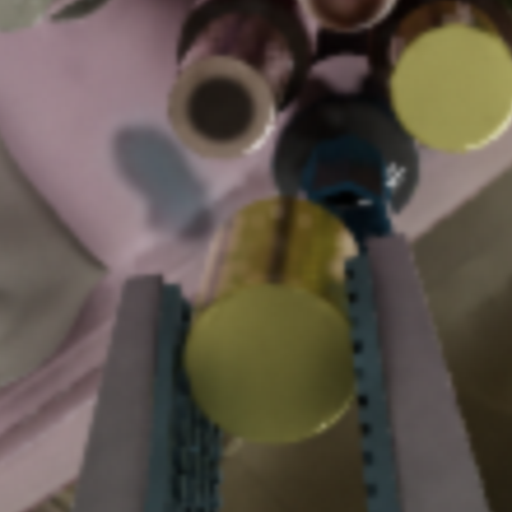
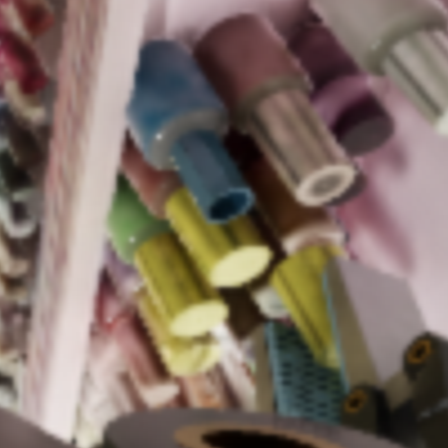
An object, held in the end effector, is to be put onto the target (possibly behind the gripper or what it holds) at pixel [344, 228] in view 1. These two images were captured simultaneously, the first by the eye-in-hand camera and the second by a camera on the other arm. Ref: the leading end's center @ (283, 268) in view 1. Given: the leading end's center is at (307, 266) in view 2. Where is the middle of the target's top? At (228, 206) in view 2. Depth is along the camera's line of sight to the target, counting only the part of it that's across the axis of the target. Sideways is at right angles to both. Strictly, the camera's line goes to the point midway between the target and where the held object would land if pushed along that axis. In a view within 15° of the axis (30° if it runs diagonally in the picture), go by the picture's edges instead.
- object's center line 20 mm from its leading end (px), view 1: (277, 319)
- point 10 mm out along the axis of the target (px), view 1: (344, 248)
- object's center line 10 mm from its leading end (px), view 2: (320, 289)
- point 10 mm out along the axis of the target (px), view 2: (239, 225)
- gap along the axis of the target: 35.8 mm
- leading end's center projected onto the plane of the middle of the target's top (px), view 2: (260, 193)
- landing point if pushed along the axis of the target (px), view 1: (294, 194)
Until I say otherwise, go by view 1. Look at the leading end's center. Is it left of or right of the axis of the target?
left
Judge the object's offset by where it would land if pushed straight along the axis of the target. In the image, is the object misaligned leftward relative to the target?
Yes
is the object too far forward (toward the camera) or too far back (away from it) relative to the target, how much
too far forward, 5.2 mm
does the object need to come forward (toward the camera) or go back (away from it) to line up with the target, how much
back, 5.2 mm
